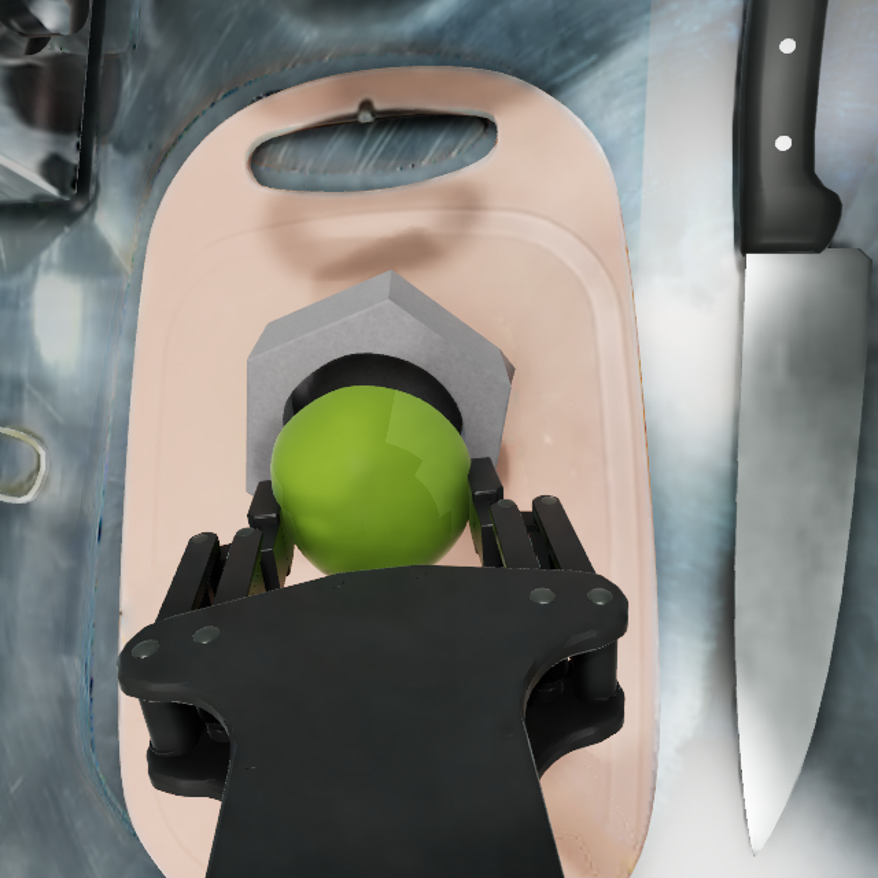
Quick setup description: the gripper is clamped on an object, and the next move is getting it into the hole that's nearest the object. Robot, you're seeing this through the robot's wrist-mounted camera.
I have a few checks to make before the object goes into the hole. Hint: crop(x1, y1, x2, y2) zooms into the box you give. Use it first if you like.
crop(160, 260, 540, 640)
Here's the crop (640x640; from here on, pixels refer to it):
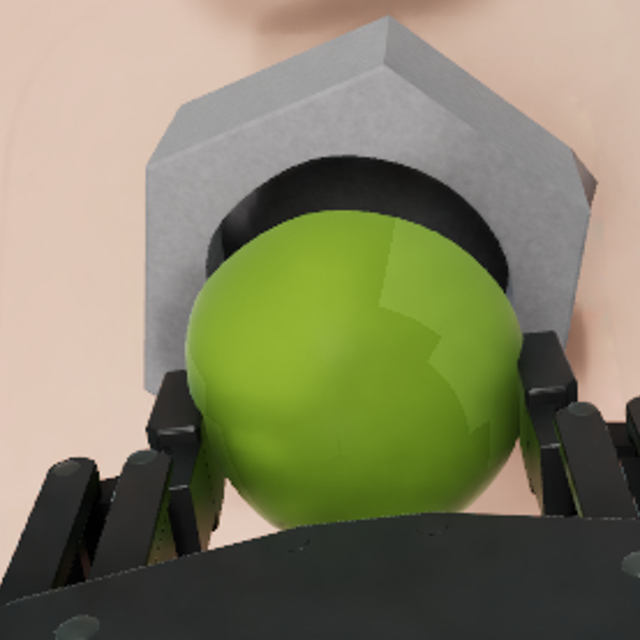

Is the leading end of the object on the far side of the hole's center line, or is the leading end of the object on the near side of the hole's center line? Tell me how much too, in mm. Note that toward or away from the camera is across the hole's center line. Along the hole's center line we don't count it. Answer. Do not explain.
0.7 mm to the near side
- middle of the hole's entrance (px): (360, 305)
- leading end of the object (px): (359, 371)
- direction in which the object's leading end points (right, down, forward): [-0.03, -0.43, 0.90]
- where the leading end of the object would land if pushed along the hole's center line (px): (365, 302)
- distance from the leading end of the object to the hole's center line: 1.1 mm
